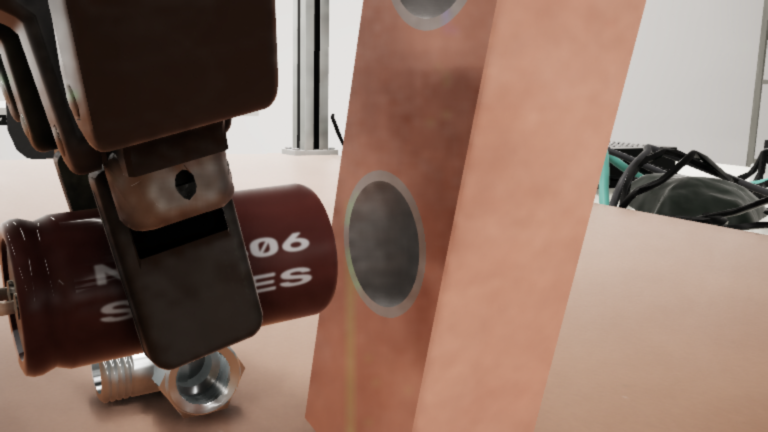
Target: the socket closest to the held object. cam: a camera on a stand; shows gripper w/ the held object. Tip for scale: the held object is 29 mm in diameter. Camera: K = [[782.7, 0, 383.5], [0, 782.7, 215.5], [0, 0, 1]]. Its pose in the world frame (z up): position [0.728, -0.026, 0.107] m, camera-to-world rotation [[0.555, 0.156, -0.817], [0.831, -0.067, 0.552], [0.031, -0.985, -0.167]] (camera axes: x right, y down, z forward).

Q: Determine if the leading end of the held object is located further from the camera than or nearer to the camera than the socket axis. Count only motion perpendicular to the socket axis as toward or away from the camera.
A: Nearer
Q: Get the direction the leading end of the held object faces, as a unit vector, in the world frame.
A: [0.04, 1.00, 0.08]
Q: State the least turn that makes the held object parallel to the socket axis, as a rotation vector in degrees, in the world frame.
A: [-4, 0, 2]
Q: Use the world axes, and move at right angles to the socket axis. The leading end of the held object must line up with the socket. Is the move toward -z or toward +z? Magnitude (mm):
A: 1.5 mm -z
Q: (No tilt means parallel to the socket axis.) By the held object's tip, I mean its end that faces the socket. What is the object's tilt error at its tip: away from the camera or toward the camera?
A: The tip is off by 3.2° toward the camera.
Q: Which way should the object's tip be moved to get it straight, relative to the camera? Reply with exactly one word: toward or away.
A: away
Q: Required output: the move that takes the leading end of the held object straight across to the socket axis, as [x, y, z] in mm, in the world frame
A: [-2.7, 0.0, -1.5]
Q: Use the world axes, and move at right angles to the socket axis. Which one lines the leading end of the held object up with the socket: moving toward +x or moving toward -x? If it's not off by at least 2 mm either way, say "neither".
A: -x
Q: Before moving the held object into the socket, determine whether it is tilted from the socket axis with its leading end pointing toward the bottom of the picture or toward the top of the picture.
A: Up
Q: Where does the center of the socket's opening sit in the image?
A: (381, 244)
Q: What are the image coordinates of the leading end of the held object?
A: (309, 247)
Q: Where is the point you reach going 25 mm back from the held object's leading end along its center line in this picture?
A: (198, 267)
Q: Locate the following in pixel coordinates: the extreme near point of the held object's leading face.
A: (338, 245)
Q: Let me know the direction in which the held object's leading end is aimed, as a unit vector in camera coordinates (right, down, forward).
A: [0.85, -0.14, 0.51]
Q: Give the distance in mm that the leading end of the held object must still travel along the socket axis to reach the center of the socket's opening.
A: 20.9 mm
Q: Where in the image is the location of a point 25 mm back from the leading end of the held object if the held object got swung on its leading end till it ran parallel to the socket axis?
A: (200, 259)
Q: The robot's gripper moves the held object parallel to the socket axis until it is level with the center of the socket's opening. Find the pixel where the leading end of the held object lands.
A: (388, 239)
